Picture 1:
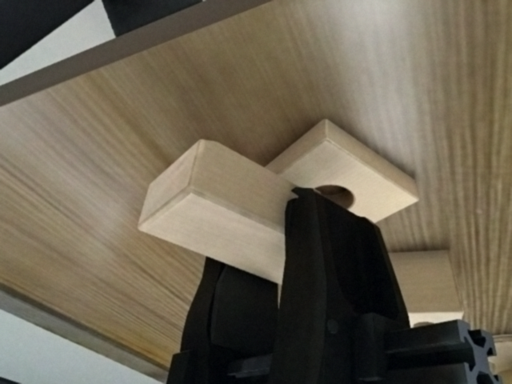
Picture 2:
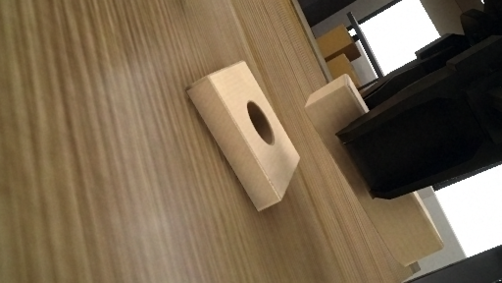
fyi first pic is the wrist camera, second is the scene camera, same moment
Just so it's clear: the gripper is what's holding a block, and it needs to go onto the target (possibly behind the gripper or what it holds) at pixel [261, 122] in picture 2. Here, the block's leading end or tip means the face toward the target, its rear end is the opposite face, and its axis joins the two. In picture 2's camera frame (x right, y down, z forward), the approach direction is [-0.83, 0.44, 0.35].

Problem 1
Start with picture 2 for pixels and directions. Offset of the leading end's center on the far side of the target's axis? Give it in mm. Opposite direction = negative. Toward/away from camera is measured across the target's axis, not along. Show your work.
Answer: Picture 2: leading end at (350, 178), target at (261, 122)
Picture 1: leading end at (263, 203), target at (329, 200)
Let g be the gap along the axis, d the offset away from picture 2's camera, and s the offset downward in picture 2
s ≈ 31.1 mm
In picture 2 it looks 18.0 mm out along the axis: 0.95 g + 0.31 d - 0.03 s = 18.0
In picture 1 it looks -19.2 mm across the axis (right is positive): -0.84 d - 0.54 s = -19.2
Solving: g = 19.0 mm, d = 2.9 mm
Answer: 2.9
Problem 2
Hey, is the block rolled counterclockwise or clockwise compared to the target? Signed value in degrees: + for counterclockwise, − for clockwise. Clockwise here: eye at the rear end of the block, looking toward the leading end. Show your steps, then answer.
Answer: Across its leading end, its midline runs from (304, 102) to (395, 250)
Matched to the target, that would run from (303, 103) to (395, 249)
So it's rolled about 1° clockwise
Answer: -1
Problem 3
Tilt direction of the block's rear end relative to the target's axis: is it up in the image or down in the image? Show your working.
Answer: Leading end at (350, 178)
10 mm back along its center line: (377, 164)
If it were straight, that would be at (377, 165)
The difference has a component of 1.8 px up in the image
At about 3.02 px/mm, that's 1.8 / 3.02 = 0.6 mm
Its rear end leans asin(0.6 / 10) = 3° that way, so its leading end points down in the image
Answer: up
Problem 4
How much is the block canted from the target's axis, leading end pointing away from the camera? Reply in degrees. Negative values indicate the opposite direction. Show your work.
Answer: Leading end at (350, 178)
10 mm back along its center line: (377, 164)
If it were straight, that would be at (377, 165)
The difference has a component of 0.3 px away from the camera
At about 0.49 px/mm, that's 0.3 / 0.49 = 0.6 mm
Its rear end leans asin(0.6 / 10) = 3° that way, so its leading end points toward the camera
Answer: -3
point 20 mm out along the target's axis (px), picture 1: (331, 248)
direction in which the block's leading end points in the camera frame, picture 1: [0.10, -0.84, 0.54]
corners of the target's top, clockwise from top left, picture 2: (206, 74), (243, 58), (301, 158), (282, 202)
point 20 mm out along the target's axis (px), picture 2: (310, 96)
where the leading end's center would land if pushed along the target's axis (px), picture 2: (302, 199)
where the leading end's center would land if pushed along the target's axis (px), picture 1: (268, 156)
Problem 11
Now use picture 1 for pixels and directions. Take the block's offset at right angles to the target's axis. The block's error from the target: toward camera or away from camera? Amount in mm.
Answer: Toward camera, 22.8 mm.
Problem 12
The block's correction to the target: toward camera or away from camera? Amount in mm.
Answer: Away from camera, 22.8 mm.
